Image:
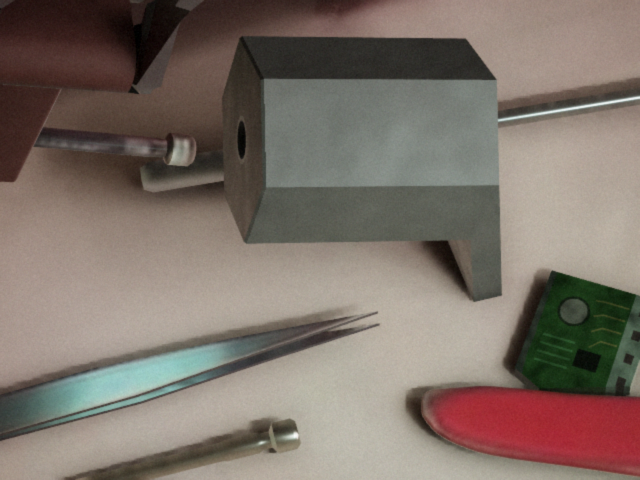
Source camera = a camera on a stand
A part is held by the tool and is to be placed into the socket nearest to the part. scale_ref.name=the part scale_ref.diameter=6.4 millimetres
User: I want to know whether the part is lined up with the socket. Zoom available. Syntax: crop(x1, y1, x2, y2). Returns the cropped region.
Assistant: crop(30, 10, 310, 290)
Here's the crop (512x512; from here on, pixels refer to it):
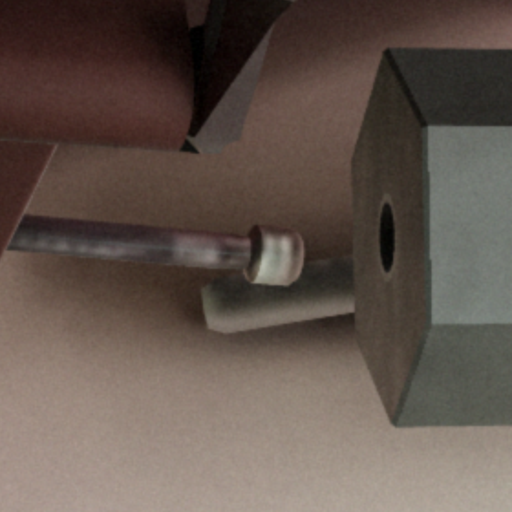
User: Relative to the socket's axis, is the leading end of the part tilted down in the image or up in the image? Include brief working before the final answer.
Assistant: Leading end at (296, 257)
30 mm back along its center line: (28, 233)
If it were straight, that would be at (20, 258)
The difference has a component of 25.1 px up in the image
At about 9.4 px/mm, that's 25.1 / 9.4 = 2.7 mm
Its rear end leans asin(2.7 / 30) = 5° that way, so its leading end points down in the image
Final answer: down
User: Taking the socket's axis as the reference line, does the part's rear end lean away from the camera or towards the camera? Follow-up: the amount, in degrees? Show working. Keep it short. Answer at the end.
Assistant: If it were straight, the part would be seen about 79° from end-on
It's seen about 71° from end-on
Its rear end leans 79 - 71 = 8° towards the camera, so its leading end points away from the camera
Final answer: towards, 8°
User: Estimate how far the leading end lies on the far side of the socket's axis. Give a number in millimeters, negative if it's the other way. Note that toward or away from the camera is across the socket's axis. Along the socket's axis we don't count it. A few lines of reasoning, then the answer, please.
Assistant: Leading end at (296, 257), socket at (386, 237)
Gap along the axis ≈ 10.5 mm
Pushed straight in, it lands at (390, 256)
Its miss has a component of 3.0 px towards the camera
Scale that way ≈ 1.99 px/mm
Offset = 3.0 / 1.99 = 1.5 mm
Final answer: -1.5
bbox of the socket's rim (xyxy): [379, 202, 394, 272]
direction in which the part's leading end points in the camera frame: [0.92, 0.07, 0.39]
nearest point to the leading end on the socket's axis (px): (293, 237)
